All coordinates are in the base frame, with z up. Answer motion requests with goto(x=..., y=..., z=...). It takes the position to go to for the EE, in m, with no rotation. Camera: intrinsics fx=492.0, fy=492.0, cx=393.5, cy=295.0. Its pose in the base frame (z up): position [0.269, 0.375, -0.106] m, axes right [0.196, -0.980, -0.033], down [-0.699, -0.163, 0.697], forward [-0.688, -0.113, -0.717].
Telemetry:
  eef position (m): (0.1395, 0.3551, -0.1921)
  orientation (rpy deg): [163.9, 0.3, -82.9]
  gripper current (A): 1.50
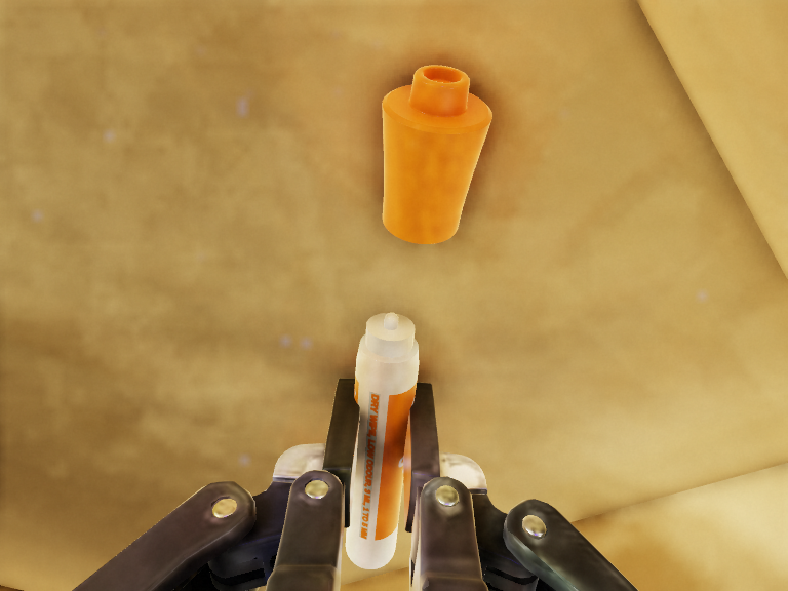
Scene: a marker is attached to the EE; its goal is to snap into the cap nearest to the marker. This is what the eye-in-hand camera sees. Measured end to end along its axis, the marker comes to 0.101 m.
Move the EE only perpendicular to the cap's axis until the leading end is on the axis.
goto(x=0.1398, y=0.3520, z=-0.1875)
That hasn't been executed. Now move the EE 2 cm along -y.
goto(x=0.1395, y=0.3351, z=-0.1921)
